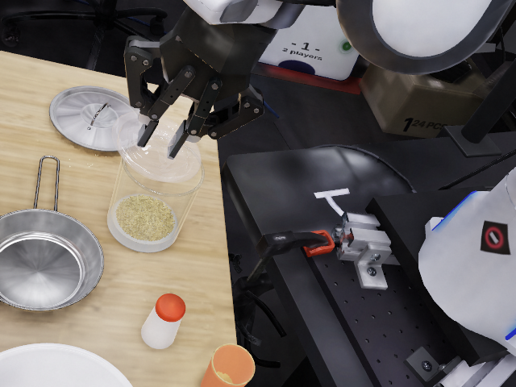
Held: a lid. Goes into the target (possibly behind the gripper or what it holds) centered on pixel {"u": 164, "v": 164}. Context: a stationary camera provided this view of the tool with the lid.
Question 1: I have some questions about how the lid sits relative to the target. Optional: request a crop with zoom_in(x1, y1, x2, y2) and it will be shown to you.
zoom_in(40, 30, 260, 250)
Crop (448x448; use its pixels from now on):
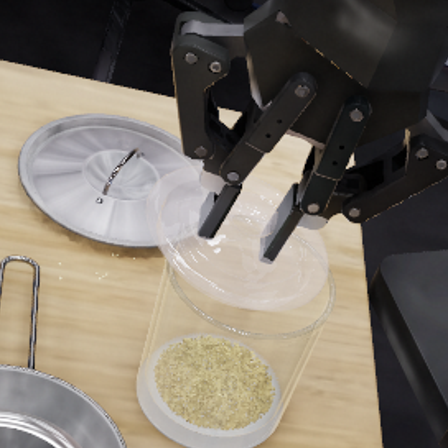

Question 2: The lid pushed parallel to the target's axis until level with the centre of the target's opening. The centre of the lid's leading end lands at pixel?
(222, 277)

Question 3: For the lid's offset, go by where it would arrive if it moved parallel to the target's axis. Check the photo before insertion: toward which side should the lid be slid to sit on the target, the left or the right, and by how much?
The right, 13.7 mm

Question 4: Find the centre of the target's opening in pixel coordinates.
(253, 273)

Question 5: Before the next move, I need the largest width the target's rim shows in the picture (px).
162 px

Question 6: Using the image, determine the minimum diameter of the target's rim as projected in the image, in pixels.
107 px

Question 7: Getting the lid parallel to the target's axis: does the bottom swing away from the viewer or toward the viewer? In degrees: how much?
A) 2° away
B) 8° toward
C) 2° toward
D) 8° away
A

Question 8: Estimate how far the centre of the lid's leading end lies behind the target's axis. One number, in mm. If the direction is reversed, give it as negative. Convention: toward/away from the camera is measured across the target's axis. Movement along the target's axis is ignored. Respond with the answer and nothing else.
-10.0

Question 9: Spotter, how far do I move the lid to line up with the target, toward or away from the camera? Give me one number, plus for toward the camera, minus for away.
-10.0 mm

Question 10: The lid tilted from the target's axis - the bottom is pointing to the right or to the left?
left

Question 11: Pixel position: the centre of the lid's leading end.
(230, 252)
